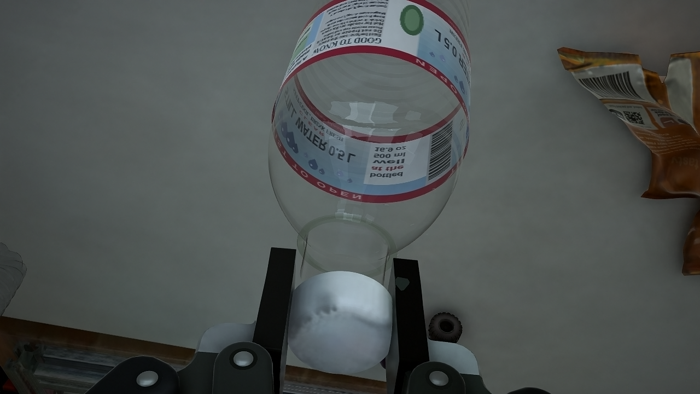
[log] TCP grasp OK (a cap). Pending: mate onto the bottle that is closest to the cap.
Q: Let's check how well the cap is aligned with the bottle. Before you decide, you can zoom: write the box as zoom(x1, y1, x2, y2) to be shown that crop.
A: zoom(280, 210, 430, 360)
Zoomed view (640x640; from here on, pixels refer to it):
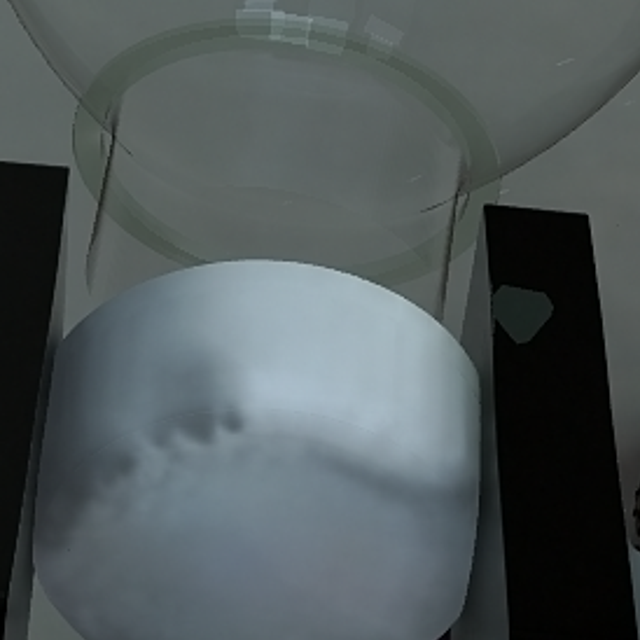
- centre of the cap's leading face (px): (262, 420)
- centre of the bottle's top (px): (263, 297)
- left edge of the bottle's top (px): (82, 267)
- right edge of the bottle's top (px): (444, 326)
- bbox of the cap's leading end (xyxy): [37, 254, 488, 570]
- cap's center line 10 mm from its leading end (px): (257, 543)
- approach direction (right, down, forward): [0.13, -0.73, 0.67]
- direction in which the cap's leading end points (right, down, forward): [0.01, -0.60, 0.80]
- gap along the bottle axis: 4.3 mm
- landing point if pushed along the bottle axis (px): (271, 363)
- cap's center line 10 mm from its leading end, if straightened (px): (239, 561)
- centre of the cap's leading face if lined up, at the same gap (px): (253, 354)
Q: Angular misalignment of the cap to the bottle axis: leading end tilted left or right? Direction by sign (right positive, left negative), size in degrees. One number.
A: -5
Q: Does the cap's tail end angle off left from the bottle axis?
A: no
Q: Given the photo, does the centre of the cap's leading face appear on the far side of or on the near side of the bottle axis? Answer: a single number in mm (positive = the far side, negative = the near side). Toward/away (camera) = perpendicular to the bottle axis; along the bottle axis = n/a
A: 7.2
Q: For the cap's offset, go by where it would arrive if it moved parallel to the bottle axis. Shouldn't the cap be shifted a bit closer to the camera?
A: Yes
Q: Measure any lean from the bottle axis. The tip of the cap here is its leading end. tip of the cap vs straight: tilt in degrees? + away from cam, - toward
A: +12°
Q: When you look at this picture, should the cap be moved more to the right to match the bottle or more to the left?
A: left
